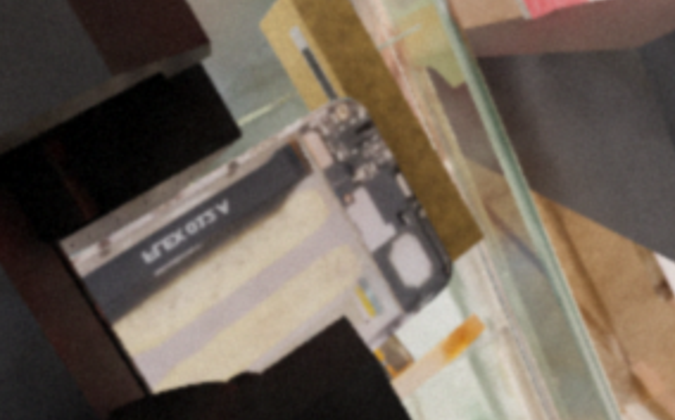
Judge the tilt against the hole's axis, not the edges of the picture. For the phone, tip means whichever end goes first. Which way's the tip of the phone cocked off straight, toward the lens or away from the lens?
Away

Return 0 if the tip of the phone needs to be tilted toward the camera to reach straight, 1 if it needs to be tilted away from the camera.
0

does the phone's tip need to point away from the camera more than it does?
no

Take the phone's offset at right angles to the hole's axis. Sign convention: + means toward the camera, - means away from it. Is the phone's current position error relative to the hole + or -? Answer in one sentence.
The error is +.

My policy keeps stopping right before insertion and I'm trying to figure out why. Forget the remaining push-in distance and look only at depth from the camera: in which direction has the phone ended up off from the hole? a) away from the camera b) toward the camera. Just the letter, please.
b

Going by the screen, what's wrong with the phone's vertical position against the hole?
It's low

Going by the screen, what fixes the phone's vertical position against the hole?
Bring it higher
